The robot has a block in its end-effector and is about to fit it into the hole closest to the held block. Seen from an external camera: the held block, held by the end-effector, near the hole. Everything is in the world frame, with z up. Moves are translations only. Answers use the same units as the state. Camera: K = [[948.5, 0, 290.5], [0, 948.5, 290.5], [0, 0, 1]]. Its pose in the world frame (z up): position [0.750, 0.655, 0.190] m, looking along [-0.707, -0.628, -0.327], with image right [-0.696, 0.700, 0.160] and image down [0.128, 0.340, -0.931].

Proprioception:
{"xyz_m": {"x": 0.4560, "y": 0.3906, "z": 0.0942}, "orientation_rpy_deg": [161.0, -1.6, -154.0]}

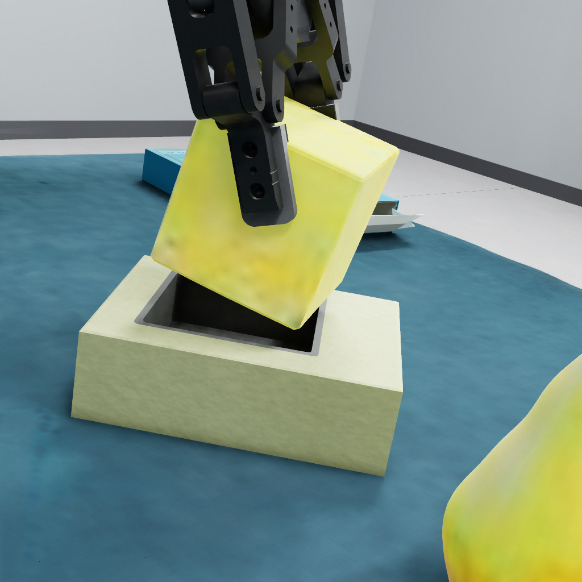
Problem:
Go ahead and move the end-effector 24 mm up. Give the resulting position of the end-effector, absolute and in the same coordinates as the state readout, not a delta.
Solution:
{"x": 0.4560, "y": 0.3906, "z": 0.1182}
